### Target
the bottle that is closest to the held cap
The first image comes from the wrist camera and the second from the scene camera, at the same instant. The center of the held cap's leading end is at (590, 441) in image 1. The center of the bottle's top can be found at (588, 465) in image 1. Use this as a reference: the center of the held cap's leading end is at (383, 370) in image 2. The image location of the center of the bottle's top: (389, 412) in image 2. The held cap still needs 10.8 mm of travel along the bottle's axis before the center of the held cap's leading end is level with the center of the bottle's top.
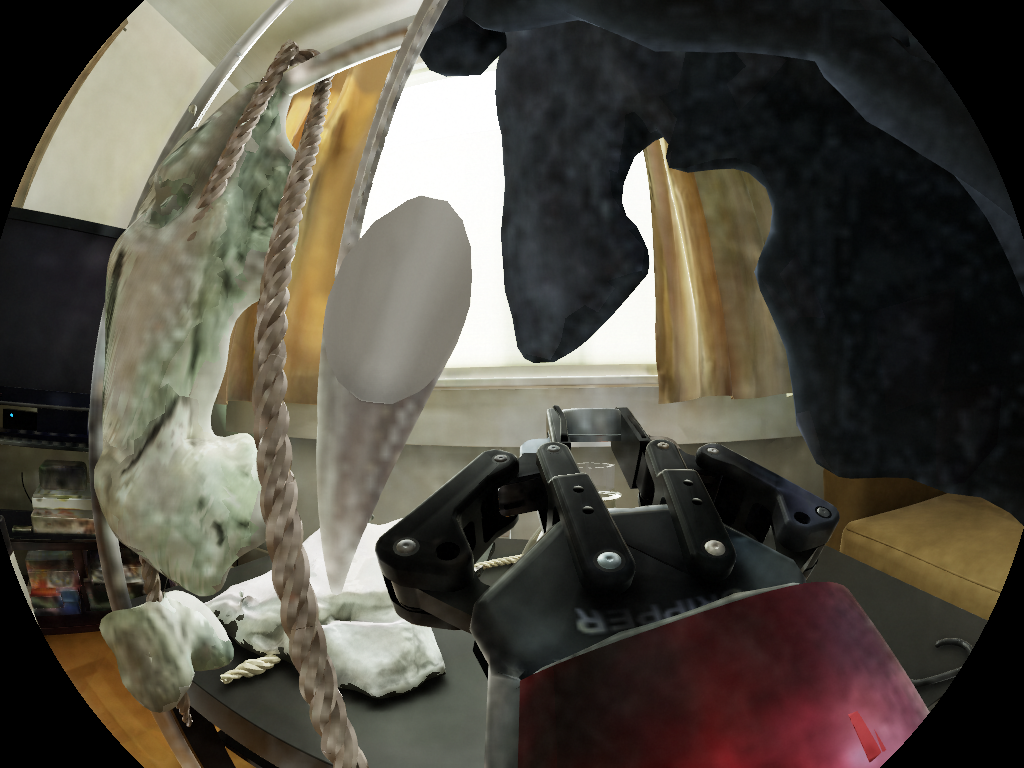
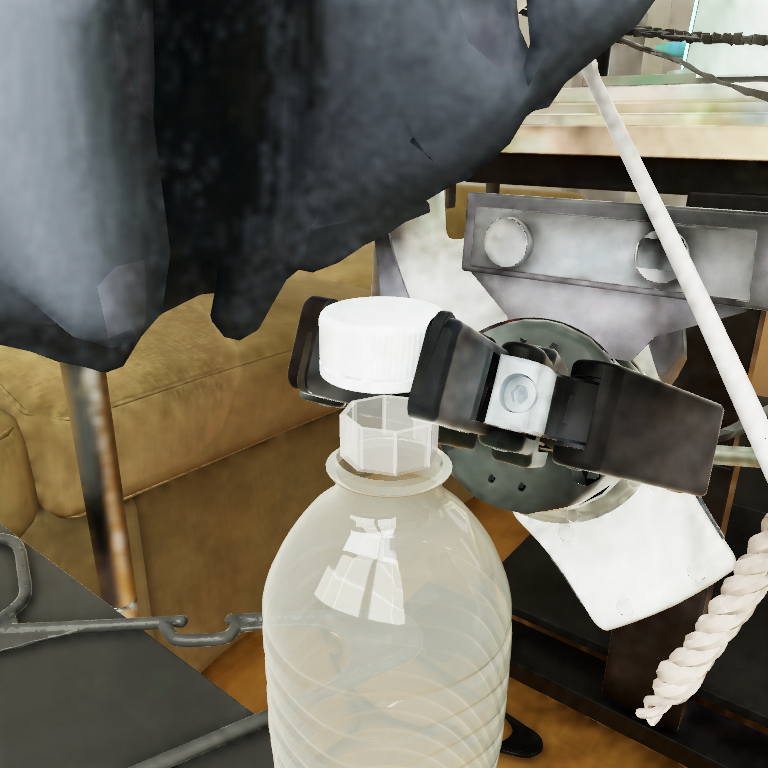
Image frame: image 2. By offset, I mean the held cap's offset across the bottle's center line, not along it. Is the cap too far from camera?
No

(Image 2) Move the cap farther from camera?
Yes

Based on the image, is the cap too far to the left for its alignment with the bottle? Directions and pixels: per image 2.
Yes

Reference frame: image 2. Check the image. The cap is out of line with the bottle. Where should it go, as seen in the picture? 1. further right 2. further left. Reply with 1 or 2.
1

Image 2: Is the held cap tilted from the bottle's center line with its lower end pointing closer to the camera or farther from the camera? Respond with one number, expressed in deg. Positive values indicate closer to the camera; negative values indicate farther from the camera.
-1
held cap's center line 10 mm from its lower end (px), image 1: (589, 418)
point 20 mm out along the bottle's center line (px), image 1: (589, 420)
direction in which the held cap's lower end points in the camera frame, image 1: [0.00, 0.99, -0.13]
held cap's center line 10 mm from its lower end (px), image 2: (383, 328)
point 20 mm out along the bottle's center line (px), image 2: (391, 329)
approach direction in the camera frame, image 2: [-0.01, 0.94, 0.35]
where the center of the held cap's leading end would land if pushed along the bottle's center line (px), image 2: (382, 414)
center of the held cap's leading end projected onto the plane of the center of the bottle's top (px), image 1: (589, 464)
